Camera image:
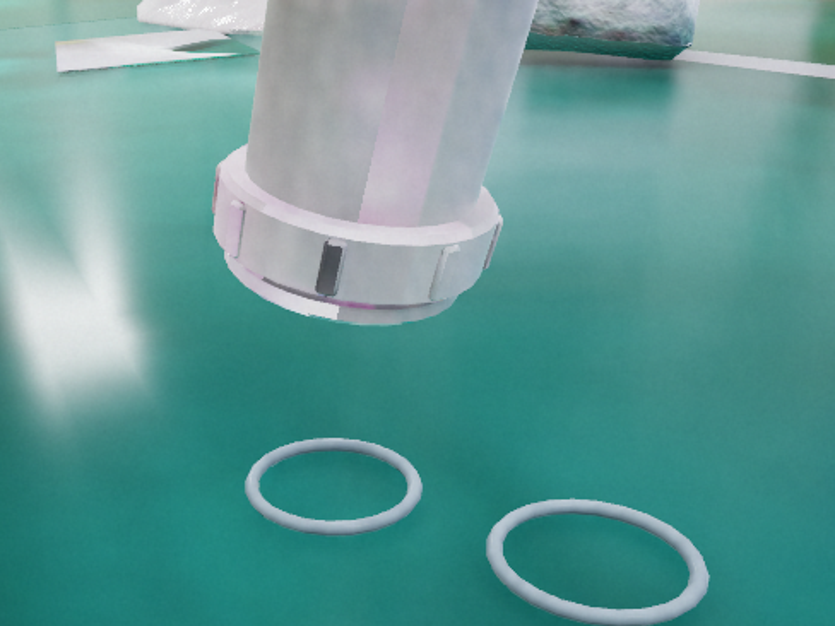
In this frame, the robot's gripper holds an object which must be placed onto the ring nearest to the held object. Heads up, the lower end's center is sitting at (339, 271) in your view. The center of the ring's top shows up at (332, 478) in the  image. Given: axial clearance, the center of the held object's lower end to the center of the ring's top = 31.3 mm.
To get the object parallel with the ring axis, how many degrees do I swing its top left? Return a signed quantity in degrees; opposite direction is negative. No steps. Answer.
11
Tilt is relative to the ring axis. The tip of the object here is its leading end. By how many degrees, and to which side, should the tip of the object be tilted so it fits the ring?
11° to the right
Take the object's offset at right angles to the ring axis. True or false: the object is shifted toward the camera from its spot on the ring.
True
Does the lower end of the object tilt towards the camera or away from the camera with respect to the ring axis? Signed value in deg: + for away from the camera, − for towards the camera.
6
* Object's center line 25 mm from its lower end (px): (392, 30)
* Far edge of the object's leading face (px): (342, 227)
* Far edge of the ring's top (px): (333, 436)
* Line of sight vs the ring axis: 59°
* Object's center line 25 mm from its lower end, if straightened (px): (344, 24)
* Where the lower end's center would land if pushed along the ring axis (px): (335, 504)
